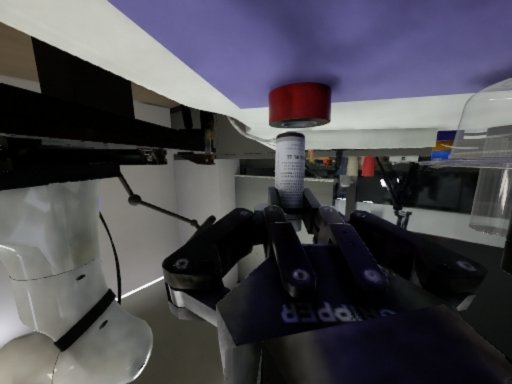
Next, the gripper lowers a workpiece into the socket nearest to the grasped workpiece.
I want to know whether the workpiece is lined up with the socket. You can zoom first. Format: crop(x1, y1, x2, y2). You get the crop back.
crop(190, 100, 340, 250)
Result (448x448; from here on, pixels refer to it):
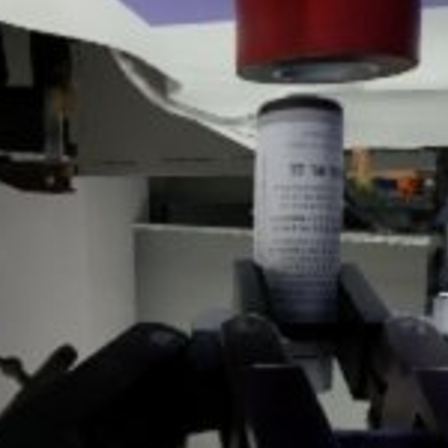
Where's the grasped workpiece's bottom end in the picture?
[300, 106]
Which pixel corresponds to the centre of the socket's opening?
[325, 72]
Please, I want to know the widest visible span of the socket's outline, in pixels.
95 px
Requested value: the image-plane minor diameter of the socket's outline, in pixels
14 px
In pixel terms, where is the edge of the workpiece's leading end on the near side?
[299, 94]
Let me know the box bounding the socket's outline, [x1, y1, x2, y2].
[278, 64, 373, 79]
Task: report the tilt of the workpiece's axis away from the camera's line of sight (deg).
75 degrees
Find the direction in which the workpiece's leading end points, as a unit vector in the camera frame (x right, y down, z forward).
[0.02, -1.00, -0.01]
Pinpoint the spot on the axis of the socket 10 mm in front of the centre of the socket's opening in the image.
[324, 108]
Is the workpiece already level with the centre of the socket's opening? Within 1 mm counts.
no
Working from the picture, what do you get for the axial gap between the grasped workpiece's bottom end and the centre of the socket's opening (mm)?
10 mm
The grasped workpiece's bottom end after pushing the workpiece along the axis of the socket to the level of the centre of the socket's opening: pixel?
[300, 67]
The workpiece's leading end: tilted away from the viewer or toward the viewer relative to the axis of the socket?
away
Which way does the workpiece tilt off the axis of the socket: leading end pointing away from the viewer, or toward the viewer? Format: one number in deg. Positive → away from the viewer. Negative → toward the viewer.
10
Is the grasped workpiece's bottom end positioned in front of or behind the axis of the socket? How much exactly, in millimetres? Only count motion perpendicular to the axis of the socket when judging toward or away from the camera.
Unclear from this view: probably between 23 mm in front and 0 mm. A closer look or another angle would help.
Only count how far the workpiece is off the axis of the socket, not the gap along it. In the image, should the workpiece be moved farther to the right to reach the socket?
Yes
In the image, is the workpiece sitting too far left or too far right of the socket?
Left
